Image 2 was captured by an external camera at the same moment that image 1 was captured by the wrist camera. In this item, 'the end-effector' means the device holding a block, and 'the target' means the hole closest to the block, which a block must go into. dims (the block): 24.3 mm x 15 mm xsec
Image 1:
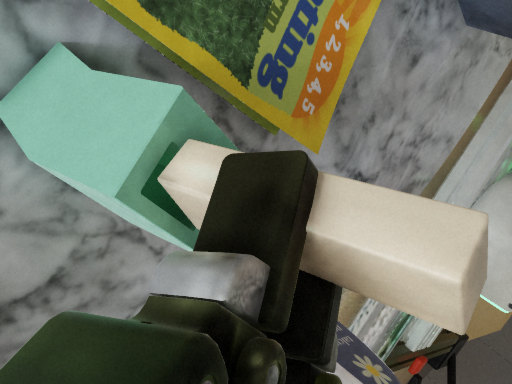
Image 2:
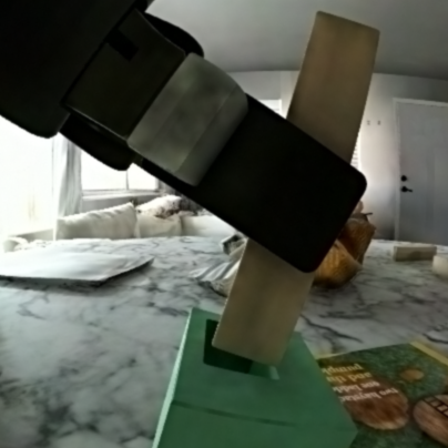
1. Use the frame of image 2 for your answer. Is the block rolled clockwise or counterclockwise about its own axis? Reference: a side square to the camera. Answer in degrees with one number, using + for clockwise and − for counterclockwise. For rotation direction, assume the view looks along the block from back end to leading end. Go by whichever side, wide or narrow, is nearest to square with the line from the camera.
-4
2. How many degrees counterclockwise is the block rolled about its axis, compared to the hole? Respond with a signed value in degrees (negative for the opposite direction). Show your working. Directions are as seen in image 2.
Across its leading end, its midline runs from [219, 327] to [277, 346]
Matched to the hole, that would run from [219, 329] to [277, 344]
So it's rolled about 10° clockwise
So: -10
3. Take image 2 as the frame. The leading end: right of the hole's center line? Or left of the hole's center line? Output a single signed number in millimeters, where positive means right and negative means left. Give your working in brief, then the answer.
Leading end at [248, 337], hole at [238, 346]
Gap along the axis ≈ 2.8 mm
Pushed straight in, it lands at [245, 346]
Its miss has a component of 6.8 px right
Scale that way ≈ 4.07 px/mm
Offset = 6.8 / 4.07 = 1.7 mm
So: 1.7
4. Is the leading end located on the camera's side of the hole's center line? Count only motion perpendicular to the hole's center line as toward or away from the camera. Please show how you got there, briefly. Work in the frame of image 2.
Image 2: leading end at [248, 337], hole at [238, 346]
Image 1: leading end at [192, 185], hole at [183, 188]
Let g be the gap along the axis, d the offset away from image 2's camera, and s the offset to the right in image 2
s ≈ 1.7 mm
In image 2 it looks 2.9 mm out along the axis: 0.91 g + 0.41 d = 2.9
In image 1 it looks 2.0 mm out along the axis: 0.71 g - 0.63 d + 0.31 s = 2.0
Solving: g = 2.8 mm, d = 0.8 mm
So: No
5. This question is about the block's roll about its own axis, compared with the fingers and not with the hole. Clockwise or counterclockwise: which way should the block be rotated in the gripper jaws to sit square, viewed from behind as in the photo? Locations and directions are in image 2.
Counterclockwise
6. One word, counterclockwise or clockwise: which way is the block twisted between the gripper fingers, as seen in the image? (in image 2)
clockwise
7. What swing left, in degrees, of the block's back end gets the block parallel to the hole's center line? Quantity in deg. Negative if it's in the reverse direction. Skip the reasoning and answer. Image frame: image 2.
2
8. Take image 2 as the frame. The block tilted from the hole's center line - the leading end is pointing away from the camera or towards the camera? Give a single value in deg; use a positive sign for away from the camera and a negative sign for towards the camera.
1
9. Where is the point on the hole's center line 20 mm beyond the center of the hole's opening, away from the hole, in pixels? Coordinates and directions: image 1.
[234, 207]
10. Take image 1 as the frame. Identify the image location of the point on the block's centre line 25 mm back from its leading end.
[261, 208]
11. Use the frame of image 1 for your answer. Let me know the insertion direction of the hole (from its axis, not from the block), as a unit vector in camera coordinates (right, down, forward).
[-0.76, -0.25, 0.59]
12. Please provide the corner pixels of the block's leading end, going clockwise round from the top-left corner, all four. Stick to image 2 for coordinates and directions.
[226, 312], [277, 328], [277, 369], [210, 346]
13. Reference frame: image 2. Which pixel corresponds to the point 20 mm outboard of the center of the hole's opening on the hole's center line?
[263, 270]
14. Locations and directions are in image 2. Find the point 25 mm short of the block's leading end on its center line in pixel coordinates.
[283, 241]
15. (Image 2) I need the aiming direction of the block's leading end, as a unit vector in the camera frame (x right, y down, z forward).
[-0.31, 0.95, 0.04]
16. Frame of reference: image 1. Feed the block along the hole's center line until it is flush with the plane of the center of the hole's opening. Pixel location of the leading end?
[185, 182]
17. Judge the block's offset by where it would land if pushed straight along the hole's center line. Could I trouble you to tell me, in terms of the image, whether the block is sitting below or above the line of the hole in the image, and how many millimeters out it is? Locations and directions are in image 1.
Above, 1.9 mm
